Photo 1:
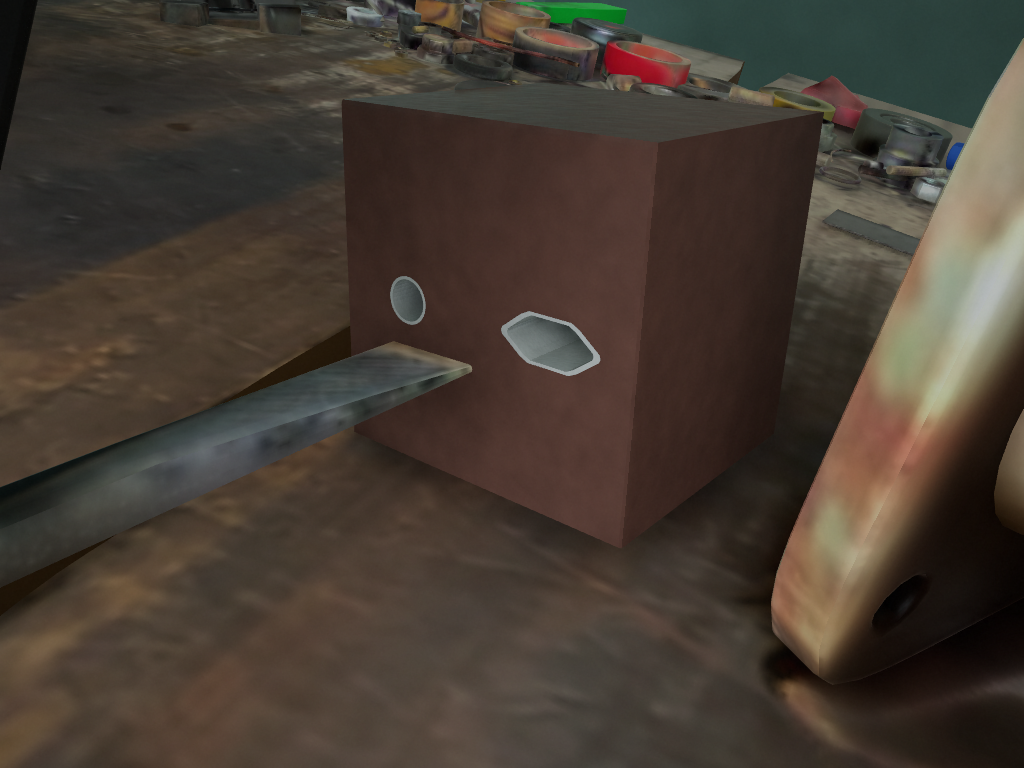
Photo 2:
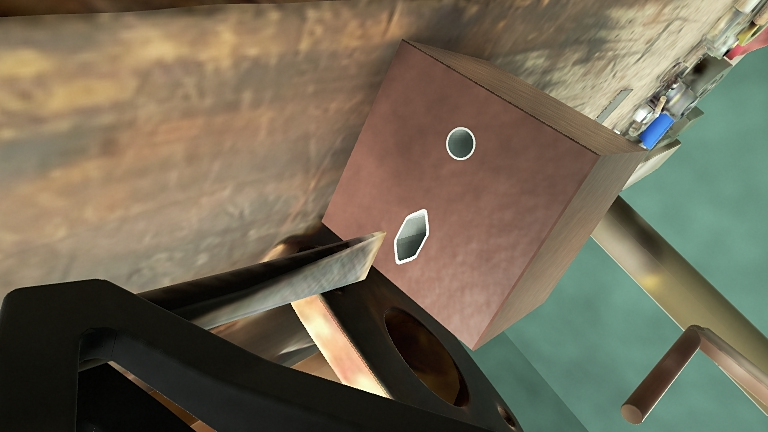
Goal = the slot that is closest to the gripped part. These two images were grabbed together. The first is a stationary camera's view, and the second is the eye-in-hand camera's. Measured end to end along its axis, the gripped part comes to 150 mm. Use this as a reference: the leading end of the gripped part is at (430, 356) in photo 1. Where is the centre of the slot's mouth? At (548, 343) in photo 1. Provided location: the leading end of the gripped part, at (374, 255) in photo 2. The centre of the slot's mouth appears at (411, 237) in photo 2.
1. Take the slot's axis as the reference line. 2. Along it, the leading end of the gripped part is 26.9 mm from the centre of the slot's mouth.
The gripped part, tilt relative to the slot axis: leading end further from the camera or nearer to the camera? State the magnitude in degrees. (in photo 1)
Further, 0.3°
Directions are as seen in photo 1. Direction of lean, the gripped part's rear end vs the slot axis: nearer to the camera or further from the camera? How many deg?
Nearer, 0.3°
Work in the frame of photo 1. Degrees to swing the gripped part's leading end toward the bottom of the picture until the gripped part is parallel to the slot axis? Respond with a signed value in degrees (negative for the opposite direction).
1.5
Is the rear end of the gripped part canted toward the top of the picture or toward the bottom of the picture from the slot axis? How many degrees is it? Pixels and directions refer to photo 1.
Down, 1.5°
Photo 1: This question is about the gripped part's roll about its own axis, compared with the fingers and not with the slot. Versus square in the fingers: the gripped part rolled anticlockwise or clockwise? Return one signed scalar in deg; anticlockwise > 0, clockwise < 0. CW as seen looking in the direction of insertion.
-1.1
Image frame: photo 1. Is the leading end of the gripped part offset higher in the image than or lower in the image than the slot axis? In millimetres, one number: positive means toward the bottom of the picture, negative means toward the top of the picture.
-5.1
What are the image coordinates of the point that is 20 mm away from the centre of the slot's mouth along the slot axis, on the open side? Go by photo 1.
(471, 375)
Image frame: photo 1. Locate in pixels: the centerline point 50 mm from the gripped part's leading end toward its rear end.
(124, 484)
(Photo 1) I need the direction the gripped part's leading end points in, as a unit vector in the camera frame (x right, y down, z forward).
[0.62, -0.31, 0.72]
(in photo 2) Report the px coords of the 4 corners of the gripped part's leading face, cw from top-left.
(383, 229), (387, 232), (364, 280), (361, 277)
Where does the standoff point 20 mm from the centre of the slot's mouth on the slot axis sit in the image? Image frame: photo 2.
(373, 247)
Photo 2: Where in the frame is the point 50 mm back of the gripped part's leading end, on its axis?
(223, 298)
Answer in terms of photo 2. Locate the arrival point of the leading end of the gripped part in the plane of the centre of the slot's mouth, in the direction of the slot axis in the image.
(424, 240)
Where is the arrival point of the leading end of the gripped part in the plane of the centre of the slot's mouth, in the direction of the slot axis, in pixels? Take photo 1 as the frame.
(540, 314)
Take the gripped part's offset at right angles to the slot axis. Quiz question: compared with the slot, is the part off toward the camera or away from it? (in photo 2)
Toward it
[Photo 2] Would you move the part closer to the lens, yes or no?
No
